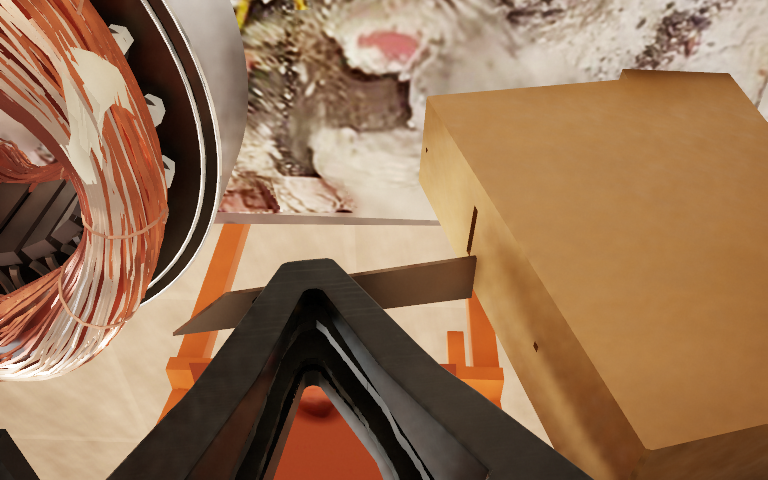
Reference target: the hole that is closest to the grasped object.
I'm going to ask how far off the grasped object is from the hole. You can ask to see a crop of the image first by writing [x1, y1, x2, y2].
[320, 160, 550, 390]
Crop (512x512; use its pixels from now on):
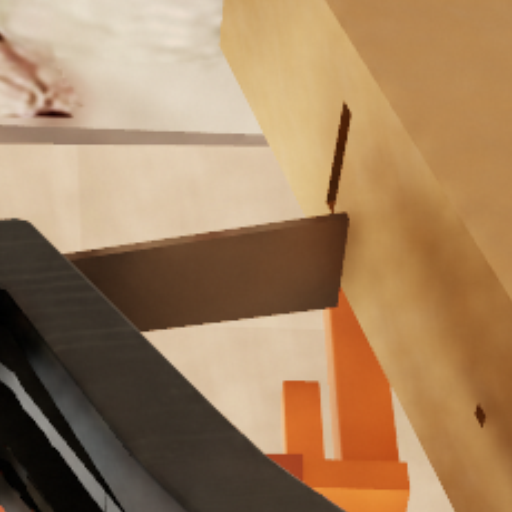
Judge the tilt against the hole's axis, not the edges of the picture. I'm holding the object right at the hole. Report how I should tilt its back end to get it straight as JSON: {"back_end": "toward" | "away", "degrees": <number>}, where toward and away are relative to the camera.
{"back_end": "toward", "degrees": 1.7}
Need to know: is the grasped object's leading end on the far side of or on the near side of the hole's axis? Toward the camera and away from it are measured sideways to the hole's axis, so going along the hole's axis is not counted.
Far side
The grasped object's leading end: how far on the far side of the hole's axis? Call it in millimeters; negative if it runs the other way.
2.7
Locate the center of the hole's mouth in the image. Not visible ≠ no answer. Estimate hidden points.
(338, 159)
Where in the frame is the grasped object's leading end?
(342, 260)
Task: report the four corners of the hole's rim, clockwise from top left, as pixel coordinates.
(343, 100), (351, 113), (333, 216), (325, 202)
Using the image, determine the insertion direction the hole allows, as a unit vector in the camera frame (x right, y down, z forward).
[0.97, -0.13, 0.22]
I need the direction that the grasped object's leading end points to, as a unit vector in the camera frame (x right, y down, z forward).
[0.97, -0.13, 0.19]
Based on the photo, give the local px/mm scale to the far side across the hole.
3.6
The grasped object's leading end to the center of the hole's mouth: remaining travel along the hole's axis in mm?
0.2 mm
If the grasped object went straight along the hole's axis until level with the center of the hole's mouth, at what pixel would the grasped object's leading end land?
(343, 260)
